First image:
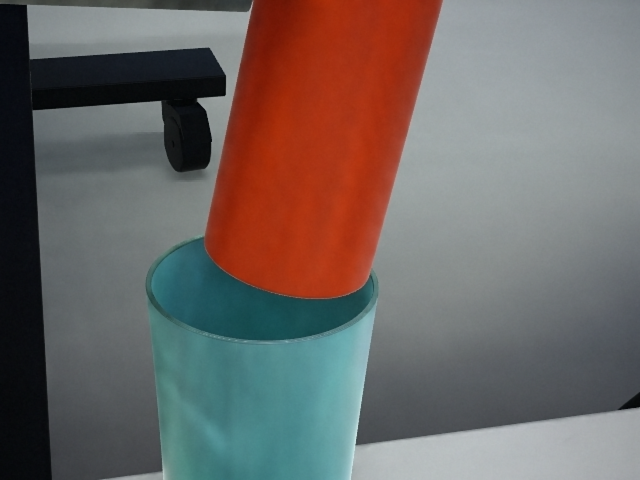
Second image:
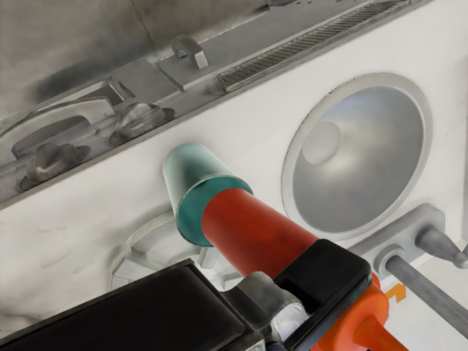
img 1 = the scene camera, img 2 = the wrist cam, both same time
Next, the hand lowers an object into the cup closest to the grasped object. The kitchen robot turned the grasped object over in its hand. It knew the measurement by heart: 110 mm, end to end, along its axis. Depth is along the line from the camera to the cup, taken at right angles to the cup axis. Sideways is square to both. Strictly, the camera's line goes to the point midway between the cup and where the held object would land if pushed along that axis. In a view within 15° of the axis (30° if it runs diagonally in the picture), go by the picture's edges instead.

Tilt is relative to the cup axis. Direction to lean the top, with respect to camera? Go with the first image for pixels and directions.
Toward the camera.
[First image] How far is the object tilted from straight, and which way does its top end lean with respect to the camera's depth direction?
3 degrees, top end away from the camera
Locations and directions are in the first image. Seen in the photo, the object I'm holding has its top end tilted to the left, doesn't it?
No
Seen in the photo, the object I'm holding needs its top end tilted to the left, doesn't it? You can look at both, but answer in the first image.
Yes
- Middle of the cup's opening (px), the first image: [262, 281]
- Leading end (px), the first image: [286, 259]
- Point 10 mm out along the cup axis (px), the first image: [263, 238]
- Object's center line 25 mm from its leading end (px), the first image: [313, 146]
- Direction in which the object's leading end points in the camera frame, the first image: [-0.22, 0.88, 0.42]
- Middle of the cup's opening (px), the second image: [217, 213]
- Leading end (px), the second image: [228, 215]
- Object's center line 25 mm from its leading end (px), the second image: [253, 236]
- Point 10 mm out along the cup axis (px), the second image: [223, 222]
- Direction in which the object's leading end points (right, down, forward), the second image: [-0.51, -0.31, 0.80]
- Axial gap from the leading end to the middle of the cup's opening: 5.4 mm
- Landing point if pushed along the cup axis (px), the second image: [225, 211]
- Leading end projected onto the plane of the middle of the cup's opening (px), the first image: [285, 282]
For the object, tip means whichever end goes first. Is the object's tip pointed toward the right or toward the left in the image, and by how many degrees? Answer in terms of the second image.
Toward the left, 11°
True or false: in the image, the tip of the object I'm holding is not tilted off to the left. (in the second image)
False
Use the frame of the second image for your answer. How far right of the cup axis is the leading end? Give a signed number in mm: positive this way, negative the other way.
4.3
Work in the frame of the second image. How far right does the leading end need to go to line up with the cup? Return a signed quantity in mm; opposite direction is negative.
-4.3
